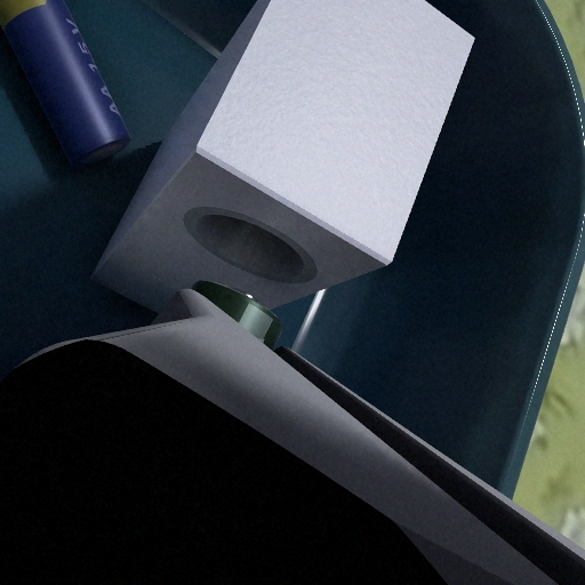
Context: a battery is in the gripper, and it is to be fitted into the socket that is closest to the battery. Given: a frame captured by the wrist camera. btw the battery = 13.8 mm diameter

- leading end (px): (244, 294)
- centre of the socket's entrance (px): (249, 247)
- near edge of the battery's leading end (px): (249, 284)
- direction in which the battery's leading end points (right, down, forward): [0.43, -0.86, 0.26]
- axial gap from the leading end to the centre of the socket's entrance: 6.6 mm
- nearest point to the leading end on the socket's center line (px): (231, 288)
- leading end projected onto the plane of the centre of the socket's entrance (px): (262, 254)
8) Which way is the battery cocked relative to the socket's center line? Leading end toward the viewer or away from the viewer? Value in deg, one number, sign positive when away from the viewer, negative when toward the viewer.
-4.2
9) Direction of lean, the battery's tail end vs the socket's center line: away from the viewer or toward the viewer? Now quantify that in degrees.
4.2 deg away
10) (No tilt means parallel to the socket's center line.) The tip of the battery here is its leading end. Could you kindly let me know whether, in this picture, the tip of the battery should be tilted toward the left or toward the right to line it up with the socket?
The tip should be tilted toward the left.
